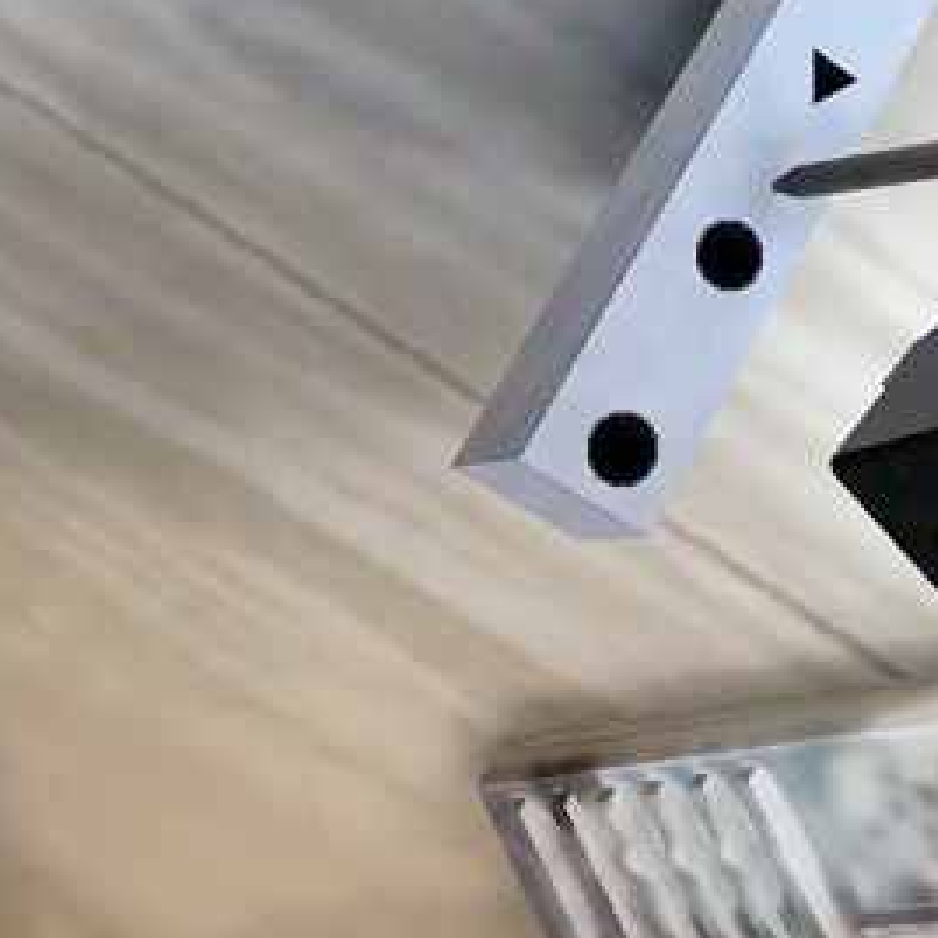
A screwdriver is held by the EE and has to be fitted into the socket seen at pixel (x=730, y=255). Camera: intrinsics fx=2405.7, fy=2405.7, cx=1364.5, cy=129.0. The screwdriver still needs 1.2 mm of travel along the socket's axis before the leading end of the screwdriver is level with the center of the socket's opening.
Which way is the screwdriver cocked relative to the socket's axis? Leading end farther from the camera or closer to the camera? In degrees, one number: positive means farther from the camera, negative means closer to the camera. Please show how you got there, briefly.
Leading end at [775, 186]
30 mm back along its center line: [872, 170]
If it were straight, that would be at [880, 157]
The difference has a component of 11.3 px closer to the camera
At about 6.47 px/mm, that's 11.3 / 6.47 = 1.7 mm
Its tail end leans asin(1.7 / 30) = 3° that way, so its leading end points farther from the camera
Final answer: +3
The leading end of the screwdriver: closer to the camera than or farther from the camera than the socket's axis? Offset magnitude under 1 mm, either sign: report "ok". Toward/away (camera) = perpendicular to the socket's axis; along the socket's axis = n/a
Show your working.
Leading end at [775, 186], socket at [730, 255]
Gap along the axis ≈ 1.2 mm
Pushed straight in, it lands at [771, 187]
Its miss has a component of 57.3 px farther from the camera
Scale that way ≈ 6.35 px/mm
Offset = 57.3 / 6.35 = 9.0 mm
Final answer: Farther
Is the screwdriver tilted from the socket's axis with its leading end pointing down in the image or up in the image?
Up
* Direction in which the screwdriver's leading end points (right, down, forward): [-0.63, 0.09, 0.77]
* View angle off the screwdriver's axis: 25°
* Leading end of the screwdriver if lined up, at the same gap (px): [734, 254]
